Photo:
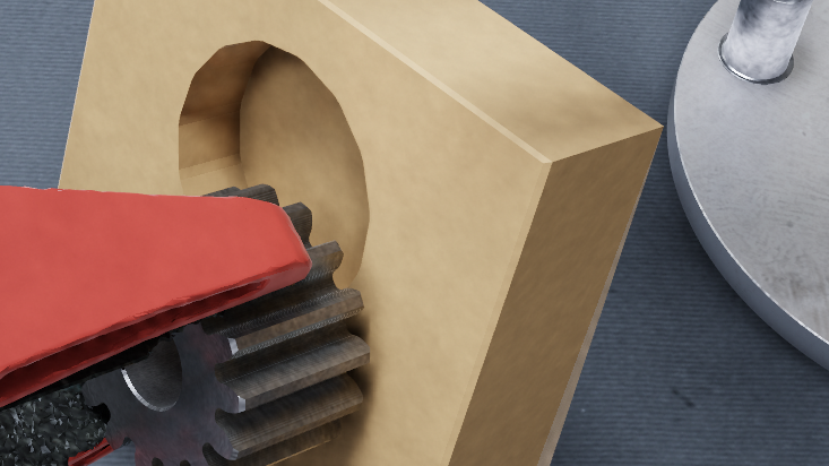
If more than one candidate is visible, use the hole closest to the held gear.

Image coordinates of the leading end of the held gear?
(278, 314)
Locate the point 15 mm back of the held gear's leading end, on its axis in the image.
(203, 340)
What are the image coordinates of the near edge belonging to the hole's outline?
(359, 147)
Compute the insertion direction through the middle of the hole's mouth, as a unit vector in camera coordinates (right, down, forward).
[0.73, -0.20, 0.66]
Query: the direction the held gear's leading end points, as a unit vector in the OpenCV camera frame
[0.74, -0.20, 0.64]
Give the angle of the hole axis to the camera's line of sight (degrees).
50
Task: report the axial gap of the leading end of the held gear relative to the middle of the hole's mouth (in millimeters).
2
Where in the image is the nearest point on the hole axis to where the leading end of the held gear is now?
(257, 183)
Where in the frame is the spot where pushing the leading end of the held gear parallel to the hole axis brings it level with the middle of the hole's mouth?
(289, 310)
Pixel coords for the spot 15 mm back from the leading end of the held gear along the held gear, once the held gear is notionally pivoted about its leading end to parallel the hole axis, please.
(205, 340)
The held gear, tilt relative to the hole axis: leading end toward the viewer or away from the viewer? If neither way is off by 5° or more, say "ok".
ok
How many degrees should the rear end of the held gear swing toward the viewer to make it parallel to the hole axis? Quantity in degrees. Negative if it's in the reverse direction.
1
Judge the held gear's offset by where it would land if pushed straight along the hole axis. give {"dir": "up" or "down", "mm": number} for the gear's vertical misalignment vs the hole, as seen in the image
{"dir": "down", "mm": 20}
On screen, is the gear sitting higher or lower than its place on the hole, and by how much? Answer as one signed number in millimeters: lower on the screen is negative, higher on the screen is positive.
-20 mm
